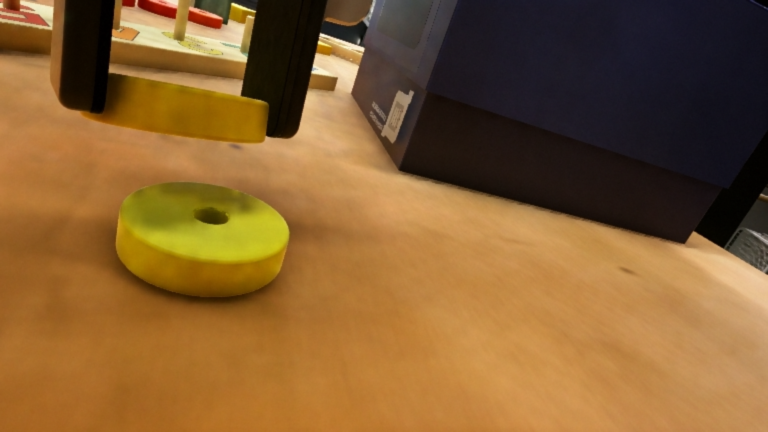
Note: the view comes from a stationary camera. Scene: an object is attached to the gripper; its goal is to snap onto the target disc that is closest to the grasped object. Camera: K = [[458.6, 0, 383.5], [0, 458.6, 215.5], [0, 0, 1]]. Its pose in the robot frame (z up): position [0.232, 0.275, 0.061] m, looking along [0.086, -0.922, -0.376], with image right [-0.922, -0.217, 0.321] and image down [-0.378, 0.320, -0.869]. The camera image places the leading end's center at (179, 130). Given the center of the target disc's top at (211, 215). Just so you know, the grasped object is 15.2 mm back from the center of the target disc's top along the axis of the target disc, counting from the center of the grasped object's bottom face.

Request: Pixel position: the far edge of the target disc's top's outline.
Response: (214, 183)

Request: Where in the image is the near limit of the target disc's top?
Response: (207, 259)

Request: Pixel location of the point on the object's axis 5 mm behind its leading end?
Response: (181, 107)

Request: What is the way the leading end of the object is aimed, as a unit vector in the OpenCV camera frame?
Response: [-0.17, 0.97, 0.18]

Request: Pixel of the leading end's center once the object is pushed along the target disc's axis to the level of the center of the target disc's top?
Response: (169, 191)

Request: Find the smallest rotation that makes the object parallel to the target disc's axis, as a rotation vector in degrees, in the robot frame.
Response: [-11, -11, 0]

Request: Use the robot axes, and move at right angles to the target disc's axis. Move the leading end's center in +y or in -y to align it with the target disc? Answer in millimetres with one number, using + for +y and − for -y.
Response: 2

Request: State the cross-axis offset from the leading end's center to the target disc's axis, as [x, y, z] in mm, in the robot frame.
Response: [-12.4, 2.3, 0.0]

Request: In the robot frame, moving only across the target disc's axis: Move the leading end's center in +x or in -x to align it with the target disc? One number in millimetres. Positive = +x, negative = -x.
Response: -12

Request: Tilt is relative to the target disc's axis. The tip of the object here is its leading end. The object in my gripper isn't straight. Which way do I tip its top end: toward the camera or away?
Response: Toward the camera.

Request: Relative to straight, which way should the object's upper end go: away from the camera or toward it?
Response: Its upper end should go toward the camera.

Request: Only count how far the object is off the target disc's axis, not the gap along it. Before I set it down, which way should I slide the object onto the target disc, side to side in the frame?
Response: Right

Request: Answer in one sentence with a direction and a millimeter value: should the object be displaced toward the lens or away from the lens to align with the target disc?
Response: It should be displaced 8 mm toward the lens.
